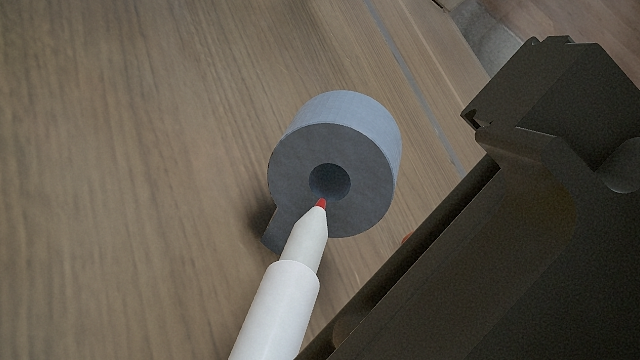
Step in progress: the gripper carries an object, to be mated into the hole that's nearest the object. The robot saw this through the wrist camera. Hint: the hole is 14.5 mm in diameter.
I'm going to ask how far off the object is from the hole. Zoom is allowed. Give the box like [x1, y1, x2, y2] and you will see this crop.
[260, 120, 440, 300]
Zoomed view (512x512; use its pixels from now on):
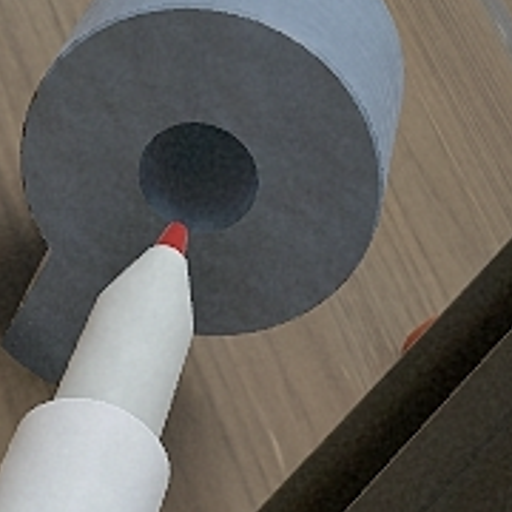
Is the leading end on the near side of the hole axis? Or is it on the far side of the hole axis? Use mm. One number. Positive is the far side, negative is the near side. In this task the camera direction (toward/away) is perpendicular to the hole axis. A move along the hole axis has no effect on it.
0
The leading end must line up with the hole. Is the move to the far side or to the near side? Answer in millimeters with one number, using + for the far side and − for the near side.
0
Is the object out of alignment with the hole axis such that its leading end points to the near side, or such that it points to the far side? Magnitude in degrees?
Near side, 11°
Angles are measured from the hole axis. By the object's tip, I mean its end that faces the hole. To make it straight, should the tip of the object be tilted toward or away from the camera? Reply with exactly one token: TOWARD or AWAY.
AWAY
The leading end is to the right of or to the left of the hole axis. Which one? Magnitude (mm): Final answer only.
0 mm
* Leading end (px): x=179, y=225
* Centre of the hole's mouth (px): x=198, y=178
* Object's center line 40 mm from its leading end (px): x=87, y=468
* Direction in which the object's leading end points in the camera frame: [0.23, -0.57, 0.79]
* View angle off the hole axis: 27°
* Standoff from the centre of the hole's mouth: 12 mm
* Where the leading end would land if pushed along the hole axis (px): x=197, y=180
